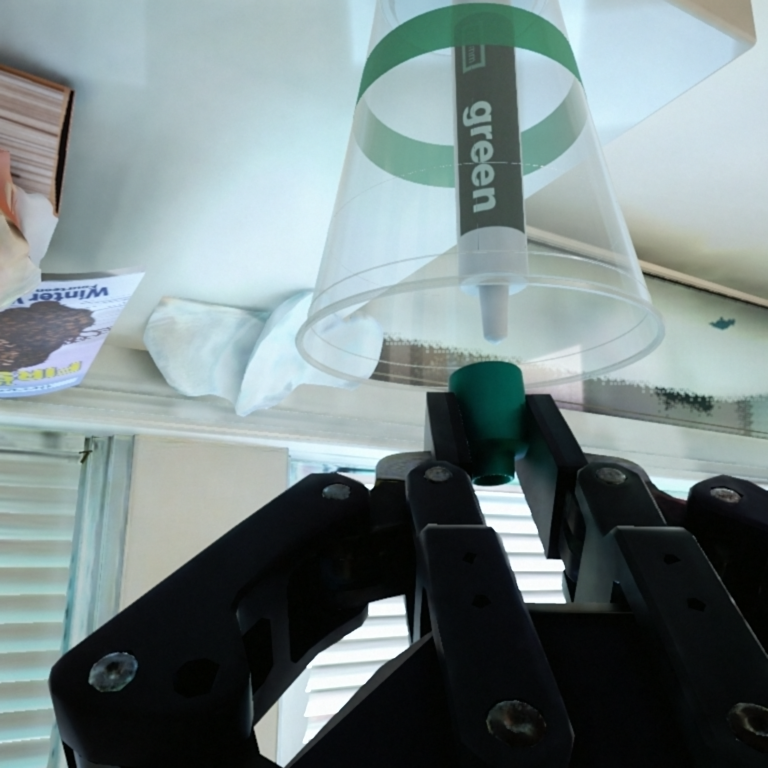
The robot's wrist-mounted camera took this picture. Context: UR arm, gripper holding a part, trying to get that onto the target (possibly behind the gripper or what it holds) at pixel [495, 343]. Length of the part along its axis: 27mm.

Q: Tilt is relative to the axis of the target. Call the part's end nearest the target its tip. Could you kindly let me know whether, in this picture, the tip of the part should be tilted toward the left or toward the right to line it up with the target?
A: The tip should be tilted toward the right.

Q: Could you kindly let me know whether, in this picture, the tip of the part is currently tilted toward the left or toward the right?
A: The tip is tilted toward the left.

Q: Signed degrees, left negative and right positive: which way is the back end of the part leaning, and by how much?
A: +2°

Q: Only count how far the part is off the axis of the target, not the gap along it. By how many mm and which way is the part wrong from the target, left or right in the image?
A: 3.0 mm left

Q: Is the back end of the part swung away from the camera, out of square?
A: No

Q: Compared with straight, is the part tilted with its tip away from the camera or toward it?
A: It's tilted with its tip away from the camera.

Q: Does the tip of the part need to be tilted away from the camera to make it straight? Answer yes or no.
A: no
